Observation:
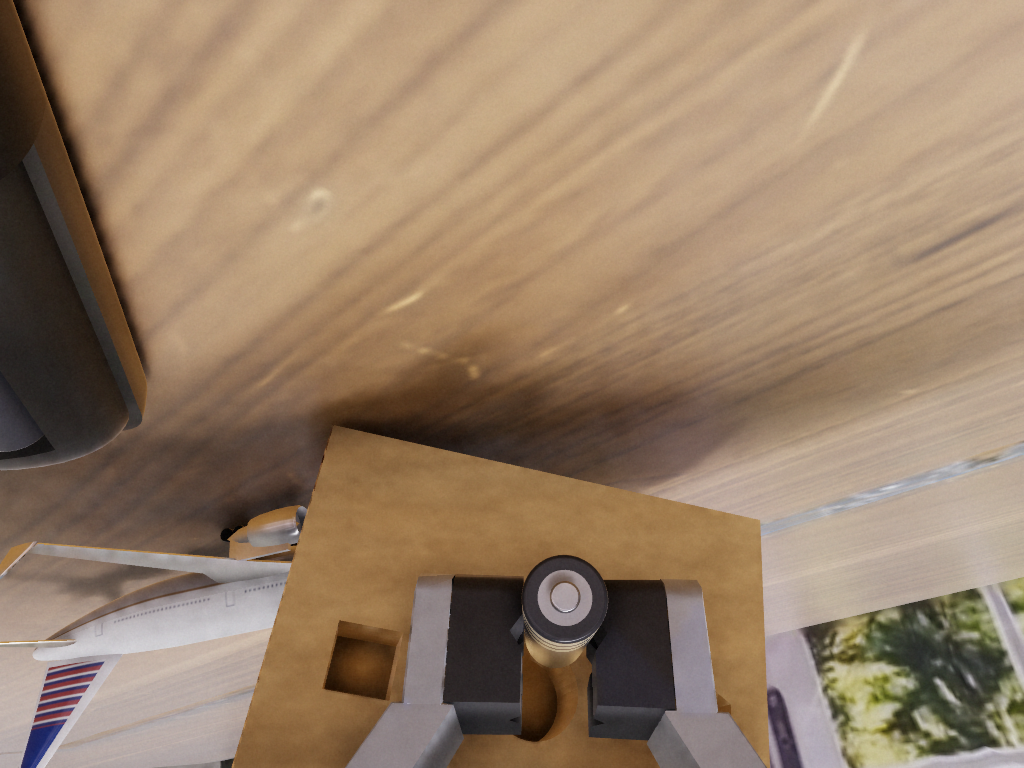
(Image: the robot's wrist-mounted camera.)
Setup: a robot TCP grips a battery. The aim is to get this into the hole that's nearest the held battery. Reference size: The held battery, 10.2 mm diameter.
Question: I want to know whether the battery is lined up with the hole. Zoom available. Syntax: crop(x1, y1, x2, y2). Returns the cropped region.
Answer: crop(380, 438, 710, 768)
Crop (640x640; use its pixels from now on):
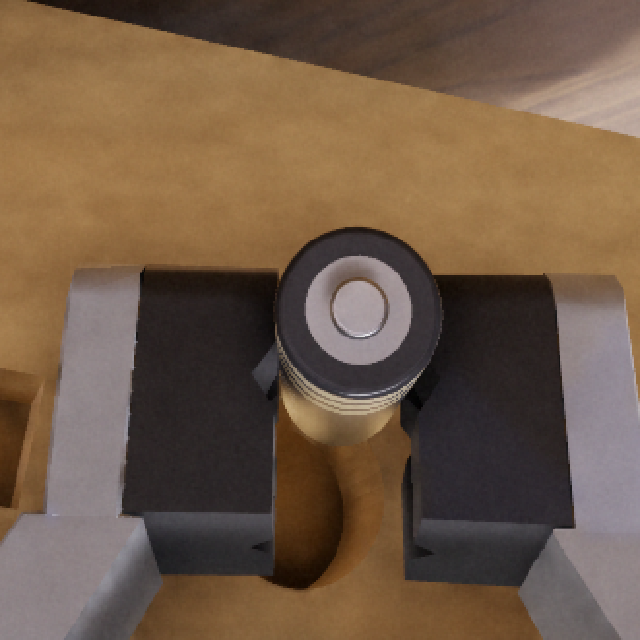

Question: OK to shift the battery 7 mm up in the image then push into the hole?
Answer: No. That move goes the wrong way. Tilt the battery's tail end 14 degrees right and 5 degrees up in the image, pivoting on its leading end. Shift the battery 7 mm down in the image. Then slide it straight in.

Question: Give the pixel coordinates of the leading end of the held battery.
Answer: (339, 384)

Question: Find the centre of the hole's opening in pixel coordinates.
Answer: (299, 491)

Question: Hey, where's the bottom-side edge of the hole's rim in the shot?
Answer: (300, 589)

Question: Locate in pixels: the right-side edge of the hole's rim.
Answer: (384, 494)

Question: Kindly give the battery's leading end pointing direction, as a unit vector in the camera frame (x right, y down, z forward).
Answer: [0.03, 0.41, 0.91]

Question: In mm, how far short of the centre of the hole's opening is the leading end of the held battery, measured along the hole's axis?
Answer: 10 mm

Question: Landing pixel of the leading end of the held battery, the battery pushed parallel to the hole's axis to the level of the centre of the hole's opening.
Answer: (310, 406)
